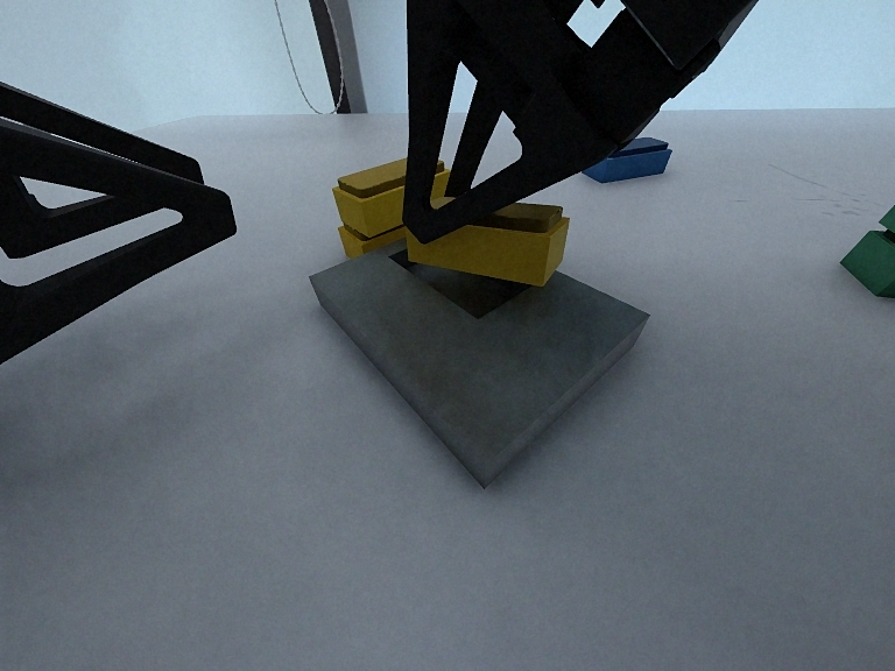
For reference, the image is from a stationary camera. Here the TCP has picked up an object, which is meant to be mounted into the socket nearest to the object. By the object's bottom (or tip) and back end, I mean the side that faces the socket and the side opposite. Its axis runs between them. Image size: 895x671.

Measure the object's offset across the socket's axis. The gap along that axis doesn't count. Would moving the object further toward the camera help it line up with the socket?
No
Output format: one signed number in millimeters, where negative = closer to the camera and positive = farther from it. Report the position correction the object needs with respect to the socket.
4.3
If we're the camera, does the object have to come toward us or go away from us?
away from us
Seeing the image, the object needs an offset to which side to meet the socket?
The left
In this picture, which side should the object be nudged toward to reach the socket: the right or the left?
It should be nudged toward the left.
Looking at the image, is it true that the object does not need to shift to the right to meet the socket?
Yes
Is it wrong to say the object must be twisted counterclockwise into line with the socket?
Yes
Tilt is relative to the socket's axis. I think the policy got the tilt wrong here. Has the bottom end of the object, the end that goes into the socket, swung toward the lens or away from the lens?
toward
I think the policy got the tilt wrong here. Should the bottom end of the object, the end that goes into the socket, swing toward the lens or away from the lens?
away
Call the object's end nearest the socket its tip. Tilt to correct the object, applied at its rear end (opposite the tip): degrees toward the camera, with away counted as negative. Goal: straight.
11°
